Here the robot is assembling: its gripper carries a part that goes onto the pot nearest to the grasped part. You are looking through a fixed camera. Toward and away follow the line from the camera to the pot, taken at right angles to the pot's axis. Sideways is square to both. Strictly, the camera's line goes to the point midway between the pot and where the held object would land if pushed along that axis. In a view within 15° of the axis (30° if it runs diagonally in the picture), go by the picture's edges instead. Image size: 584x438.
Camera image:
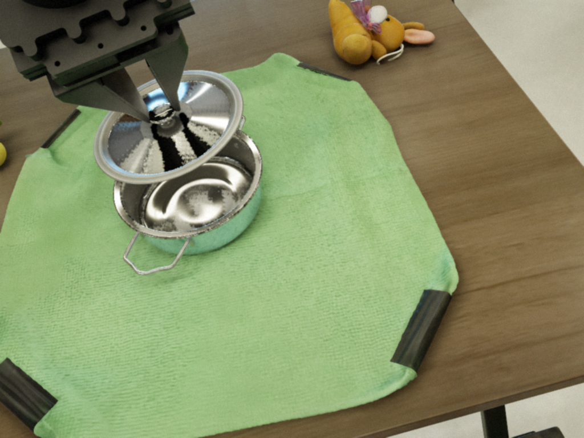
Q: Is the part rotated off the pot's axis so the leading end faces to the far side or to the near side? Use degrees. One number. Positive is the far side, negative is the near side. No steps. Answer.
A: -2
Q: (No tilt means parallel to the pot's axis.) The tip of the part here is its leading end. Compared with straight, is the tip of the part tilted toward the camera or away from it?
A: The tip is tilted 2° toward the camera.
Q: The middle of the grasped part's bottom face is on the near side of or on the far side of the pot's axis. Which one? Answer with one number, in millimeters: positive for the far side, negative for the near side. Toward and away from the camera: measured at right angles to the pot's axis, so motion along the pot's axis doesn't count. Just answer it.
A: 15.9
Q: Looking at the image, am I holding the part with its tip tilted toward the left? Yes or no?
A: No
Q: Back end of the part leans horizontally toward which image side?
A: Left
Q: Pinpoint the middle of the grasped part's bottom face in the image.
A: [168, 125]
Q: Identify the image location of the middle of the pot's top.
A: [187, 174]
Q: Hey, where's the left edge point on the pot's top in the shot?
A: [113, 205]
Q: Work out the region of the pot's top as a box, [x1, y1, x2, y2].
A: [112, 121, 261, 238]
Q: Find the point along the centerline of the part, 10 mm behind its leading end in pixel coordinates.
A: [162, 113]
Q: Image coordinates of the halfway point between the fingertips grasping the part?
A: [160, 108]
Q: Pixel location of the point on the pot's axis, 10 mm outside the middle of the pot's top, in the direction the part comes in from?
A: [182, 164]
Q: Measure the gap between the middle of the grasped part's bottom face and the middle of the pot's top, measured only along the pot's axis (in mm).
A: 30.1 mm
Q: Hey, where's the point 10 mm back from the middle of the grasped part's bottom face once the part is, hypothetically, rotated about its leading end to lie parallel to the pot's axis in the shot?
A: [163, 113]
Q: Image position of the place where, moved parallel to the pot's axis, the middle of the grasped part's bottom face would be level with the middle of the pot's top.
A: [183, 157]
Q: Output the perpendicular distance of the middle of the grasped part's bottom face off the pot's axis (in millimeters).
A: 16.1 mm
